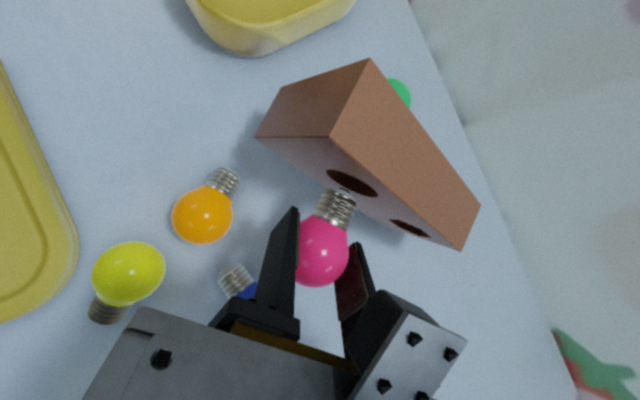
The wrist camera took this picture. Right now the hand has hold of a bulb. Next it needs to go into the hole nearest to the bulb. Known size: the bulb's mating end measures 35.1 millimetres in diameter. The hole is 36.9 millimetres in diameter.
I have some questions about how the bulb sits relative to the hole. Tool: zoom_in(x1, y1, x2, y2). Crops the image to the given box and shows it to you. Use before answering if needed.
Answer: zoom_in(270, 120, 470, 320)
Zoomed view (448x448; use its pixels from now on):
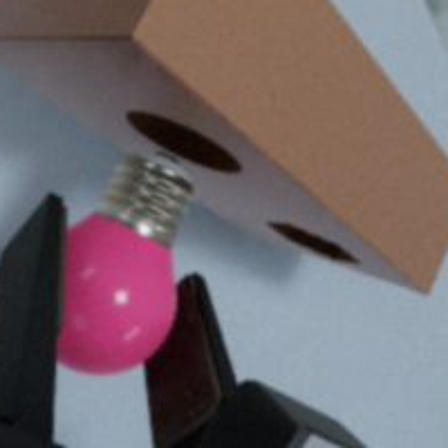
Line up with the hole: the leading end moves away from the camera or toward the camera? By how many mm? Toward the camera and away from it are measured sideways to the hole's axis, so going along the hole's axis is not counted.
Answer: Unclear from this view: probably between 11.0 mm toward and 1.0 mm away. A closer look or another angle would help.
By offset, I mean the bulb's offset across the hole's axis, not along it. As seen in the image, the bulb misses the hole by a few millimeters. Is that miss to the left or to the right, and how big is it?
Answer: To the left, 2.2 mm
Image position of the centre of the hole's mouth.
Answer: x=182, y=143
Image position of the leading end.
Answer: x=168, y=154
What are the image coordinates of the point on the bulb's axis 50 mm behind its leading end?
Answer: x=93, y=310
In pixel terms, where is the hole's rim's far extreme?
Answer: x=176, y=155
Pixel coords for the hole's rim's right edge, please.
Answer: x=240, y=171
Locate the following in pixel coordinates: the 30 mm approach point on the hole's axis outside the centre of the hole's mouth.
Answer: x=136, y=236
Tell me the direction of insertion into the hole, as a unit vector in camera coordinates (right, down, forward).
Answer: [0.45, -0.88, 0.12]
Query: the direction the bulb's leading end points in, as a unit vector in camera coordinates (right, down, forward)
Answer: [0.44, -0.89, 0.11]
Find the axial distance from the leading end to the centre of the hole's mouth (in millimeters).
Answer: 4.2 mm
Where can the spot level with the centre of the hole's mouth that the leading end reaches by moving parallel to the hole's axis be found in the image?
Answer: x=175, y=142
